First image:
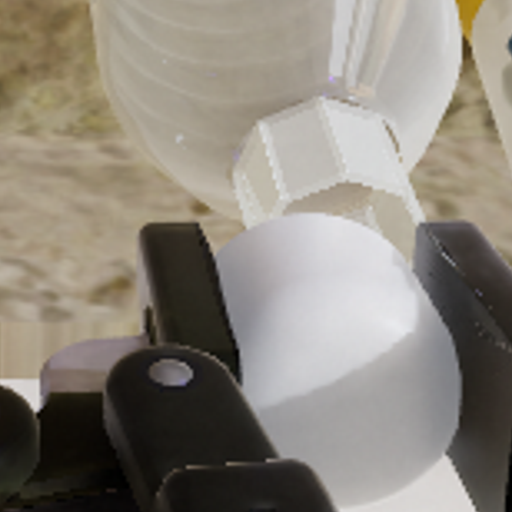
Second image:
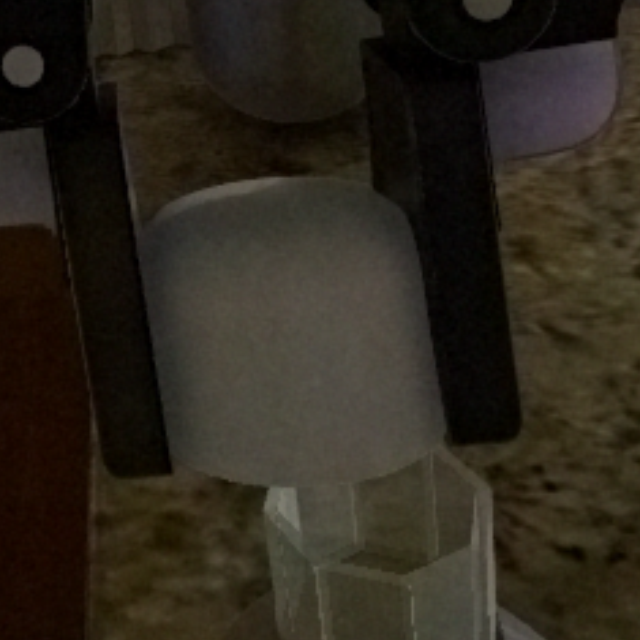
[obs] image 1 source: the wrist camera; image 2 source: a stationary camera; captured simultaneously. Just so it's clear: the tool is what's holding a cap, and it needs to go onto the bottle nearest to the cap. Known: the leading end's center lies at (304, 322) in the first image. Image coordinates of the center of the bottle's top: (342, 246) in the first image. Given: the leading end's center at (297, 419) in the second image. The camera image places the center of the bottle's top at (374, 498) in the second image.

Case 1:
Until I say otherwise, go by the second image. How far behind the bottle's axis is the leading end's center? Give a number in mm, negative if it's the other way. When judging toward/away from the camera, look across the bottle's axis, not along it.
-2.5
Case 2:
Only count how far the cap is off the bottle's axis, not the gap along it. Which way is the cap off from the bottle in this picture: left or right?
left
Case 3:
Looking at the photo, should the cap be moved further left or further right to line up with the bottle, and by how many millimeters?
Further right, 6.8 mm
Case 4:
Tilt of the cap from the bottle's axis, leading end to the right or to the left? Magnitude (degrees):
right, 2.3°
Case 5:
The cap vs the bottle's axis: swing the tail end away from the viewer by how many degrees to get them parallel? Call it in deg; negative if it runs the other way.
-15.4
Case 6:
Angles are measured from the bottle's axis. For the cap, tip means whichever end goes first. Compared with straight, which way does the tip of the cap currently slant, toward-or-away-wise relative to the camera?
Toward the camera
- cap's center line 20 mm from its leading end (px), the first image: (338, 400)
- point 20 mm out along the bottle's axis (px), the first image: (376, 349)
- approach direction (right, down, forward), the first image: [0.00, -0.51, 0.86]
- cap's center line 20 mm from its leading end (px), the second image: (268, 232)
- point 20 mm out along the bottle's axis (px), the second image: (360, 347)
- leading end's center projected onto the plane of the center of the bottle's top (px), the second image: (308, 514)
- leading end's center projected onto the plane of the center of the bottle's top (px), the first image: (286, 257)
